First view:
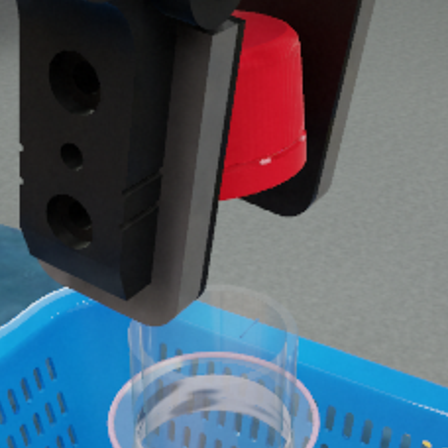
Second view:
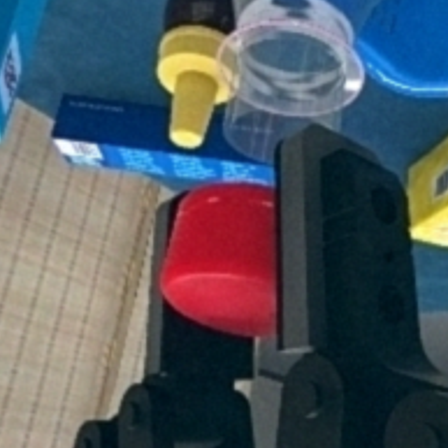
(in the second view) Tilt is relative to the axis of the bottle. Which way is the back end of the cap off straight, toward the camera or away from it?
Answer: Toward the camera, by 8°.
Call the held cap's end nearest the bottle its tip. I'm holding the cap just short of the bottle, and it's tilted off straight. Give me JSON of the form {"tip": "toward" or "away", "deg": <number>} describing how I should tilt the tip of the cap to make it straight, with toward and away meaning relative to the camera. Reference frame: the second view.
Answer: {"tip": "toward", "deg": 8}
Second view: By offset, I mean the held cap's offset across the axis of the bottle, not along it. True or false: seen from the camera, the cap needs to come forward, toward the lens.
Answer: False
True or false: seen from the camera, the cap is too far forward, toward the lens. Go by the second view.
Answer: True
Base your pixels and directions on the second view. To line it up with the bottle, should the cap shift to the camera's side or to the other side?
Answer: the other side
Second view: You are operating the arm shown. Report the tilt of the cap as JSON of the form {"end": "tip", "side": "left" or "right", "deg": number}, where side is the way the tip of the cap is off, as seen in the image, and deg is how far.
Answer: {"end": "tip", "side": "right", "deg": 3}
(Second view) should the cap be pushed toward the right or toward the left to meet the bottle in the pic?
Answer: toward the right
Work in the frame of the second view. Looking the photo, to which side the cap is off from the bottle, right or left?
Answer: Left
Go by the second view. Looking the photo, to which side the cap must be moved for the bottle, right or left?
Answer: Right
